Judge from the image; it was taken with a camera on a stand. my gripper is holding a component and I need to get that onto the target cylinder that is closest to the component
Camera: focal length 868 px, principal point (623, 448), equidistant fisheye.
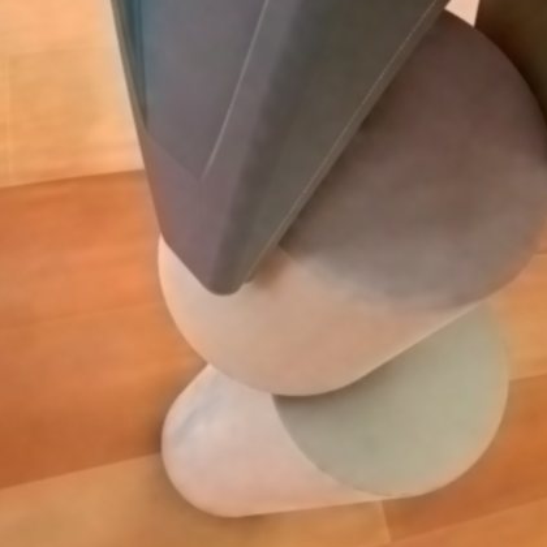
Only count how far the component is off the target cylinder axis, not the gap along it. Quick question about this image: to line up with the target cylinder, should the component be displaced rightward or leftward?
It should be displaced rightward.

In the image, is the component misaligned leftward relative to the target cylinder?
Yes

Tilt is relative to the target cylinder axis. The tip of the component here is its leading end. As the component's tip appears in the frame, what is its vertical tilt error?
Tip tilted down

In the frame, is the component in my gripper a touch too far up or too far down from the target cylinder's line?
up
